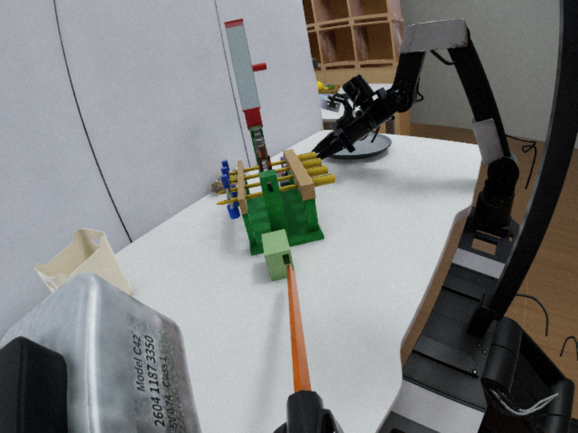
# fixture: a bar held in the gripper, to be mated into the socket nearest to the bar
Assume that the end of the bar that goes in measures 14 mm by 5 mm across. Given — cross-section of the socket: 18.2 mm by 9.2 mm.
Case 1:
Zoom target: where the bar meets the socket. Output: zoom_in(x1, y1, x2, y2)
zoom_in(240, 200, 340, 300)
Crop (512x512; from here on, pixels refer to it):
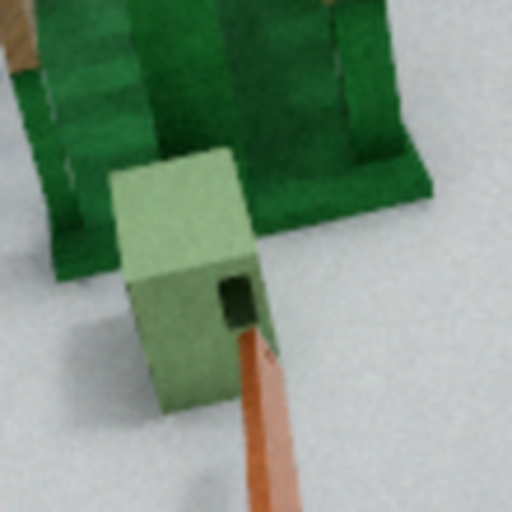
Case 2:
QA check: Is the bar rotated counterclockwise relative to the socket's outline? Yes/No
Yes
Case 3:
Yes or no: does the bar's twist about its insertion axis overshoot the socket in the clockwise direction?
No
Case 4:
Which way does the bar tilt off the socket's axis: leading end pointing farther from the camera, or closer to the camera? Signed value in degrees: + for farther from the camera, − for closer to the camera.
21
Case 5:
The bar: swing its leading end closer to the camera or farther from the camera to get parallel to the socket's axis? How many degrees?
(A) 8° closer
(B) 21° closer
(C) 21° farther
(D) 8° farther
B
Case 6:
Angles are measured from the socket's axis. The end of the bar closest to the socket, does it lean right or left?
It leans right.
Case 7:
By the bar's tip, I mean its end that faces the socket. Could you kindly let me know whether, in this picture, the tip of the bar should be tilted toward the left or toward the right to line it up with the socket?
The tip should be tilted toward the left.
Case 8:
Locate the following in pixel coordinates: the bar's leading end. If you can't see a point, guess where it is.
(259, 336)
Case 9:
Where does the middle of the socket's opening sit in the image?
(237, 302)
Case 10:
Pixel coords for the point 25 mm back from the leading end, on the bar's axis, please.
(262, 367)
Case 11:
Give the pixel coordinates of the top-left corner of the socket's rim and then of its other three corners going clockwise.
(215, 280), (248, 273), (259, 323), (227, 330)
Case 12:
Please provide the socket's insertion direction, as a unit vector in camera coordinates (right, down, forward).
[-0.15, -0.48, 0.86]
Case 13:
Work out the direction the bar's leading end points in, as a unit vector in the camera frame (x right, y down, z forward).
[-0.03, -0.16, 0.99]
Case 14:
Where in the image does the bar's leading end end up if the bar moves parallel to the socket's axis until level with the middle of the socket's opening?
(248, 295)
